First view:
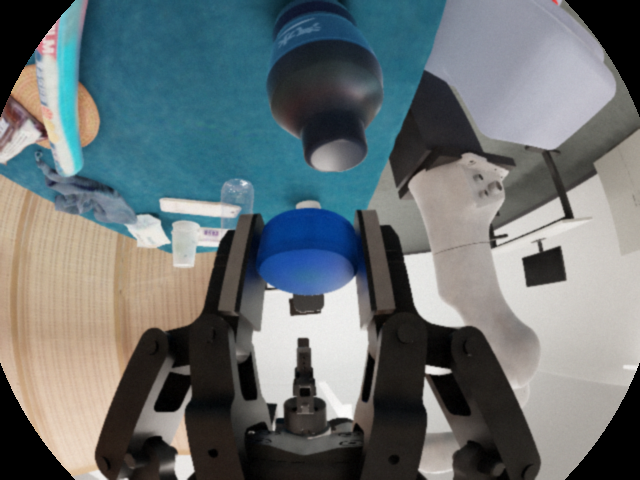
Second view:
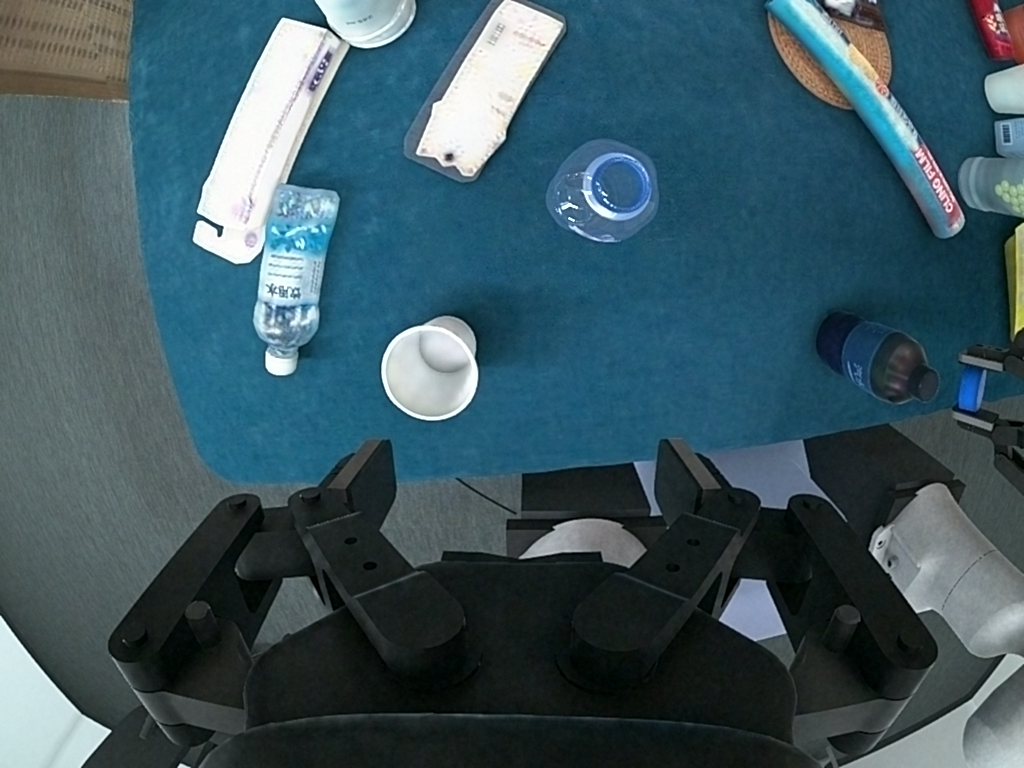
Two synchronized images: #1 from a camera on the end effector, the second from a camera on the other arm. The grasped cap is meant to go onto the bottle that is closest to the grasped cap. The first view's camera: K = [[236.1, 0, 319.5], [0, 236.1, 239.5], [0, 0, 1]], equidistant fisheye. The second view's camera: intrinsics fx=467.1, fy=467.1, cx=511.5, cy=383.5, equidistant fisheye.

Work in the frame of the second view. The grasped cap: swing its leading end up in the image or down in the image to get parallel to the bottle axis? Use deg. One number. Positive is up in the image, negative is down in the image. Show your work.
Leading end at (964, 384)
10 mm back along its center line: (976, 387)
If it were straight, that would be at (973, 389)
The difference has a component of 2.9 px up in the image
At about 1.38 px/mm, that's 2.9 / 1.38 = 2.1 mm
Its rear end leans asin(2.1 / 10) = 12° that way, so its leading end points down in the image
Answer: 12
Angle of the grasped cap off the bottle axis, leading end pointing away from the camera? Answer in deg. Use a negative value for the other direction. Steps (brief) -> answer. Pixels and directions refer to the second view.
Leading end at (964, 384)
10 mm back along its center line: (976, 387)
If it were straight, that would be at (973, 389)
The difference has a component of 2.5 px farther from the camera
At about 0.67 px/mm, that's 2.5 / 0.67 = 3.7 mm
Its rear end leans asin(3.7 / 10) = 22° that way, so its leading end points closer to the camera
Answer: -22
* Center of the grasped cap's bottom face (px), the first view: (308, 240)
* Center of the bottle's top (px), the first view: (336, 157)
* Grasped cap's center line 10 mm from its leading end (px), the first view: (308, 263)
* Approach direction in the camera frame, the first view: [-0.10, -0.96, 0.25]
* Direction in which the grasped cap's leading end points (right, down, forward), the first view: [-0.02, -0.77, 0.64]
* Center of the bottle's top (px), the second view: (930, 386)
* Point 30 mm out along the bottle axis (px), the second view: (954, 401)
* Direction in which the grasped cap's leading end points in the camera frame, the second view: [-0.38, -0.21, 0.90]
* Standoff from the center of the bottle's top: 35.5 mm
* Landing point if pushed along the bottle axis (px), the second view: (934, 368)
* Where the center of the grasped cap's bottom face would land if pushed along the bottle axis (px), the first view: (302, 158)
